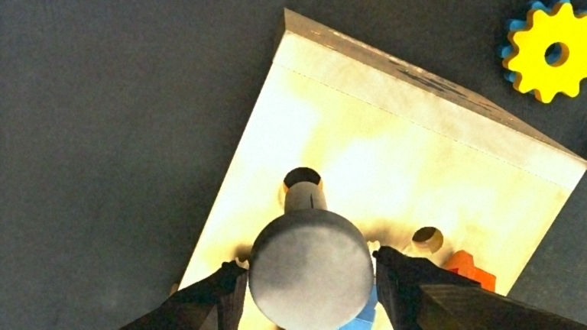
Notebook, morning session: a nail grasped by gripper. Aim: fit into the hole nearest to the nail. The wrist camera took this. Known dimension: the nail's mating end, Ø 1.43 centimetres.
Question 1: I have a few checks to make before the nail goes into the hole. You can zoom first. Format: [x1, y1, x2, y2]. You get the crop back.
[230, 110, 400, 280]
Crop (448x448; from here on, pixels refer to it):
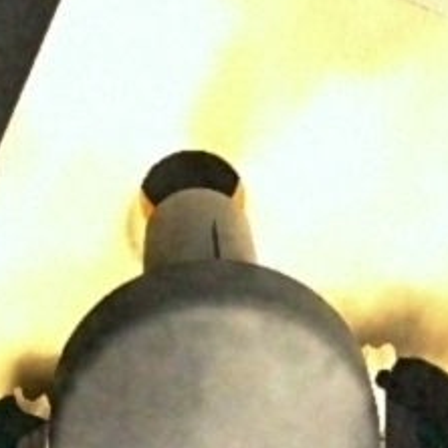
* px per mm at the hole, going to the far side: 6.4
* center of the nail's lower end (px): (197, 237)
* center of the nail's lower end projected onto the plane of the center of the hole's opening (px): (192, 185)
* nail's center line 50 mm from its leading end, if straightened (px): (216, 430)
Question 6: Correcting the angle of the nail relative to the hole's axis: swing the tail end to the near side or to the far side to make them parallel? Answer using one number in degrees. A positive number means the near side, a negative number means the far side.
0
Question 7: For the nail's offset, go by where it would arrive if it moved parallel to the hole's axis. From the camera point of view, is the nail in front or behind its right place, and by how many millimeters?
In front, 2 mm
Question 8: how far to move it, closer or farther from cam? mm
farther, 2 mm
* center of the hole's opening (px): (191, 200)
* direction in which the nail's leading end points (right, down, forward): [-0.01, -0.32, 0.95]
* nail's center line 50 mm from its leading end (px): (213, 428)
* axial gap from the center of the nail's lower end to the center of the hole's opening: 19 mm
